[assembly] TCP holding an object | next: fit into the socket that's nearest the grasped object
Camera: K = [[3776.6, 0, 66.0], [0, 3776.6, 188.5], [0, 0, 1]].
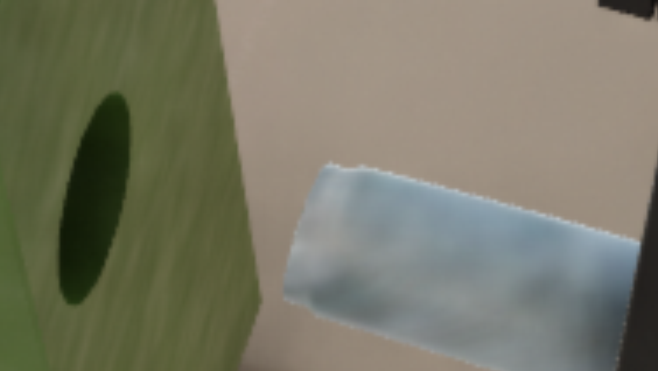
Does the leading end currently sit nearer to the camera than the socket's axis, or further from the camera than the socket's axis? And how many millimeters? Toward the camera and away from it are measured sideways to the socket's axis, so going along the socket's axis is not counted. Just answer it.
1.4 mm nearer
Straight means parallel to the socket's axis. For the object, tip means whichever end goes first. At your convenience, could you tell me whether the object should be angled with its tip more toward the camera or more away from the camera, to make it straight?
Away
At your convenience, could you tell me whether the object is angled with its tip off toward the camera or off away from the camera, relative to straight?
Toward
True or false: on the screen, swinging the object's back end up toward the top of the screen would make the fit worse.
False
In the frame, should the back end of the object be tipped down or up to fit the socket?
up
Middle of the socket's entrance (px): (95, 198)
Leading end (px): (301, 230)
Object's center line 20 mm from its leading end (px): (498, 287)
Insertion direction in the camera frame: [-0.94, -0.19, 0.28]
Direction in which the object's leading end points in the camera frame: [-0.94, -0.27, 0.21]
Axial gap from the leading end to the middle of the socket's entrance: 21.6 mm
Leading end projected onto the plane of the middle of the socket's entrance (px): (93, 188)
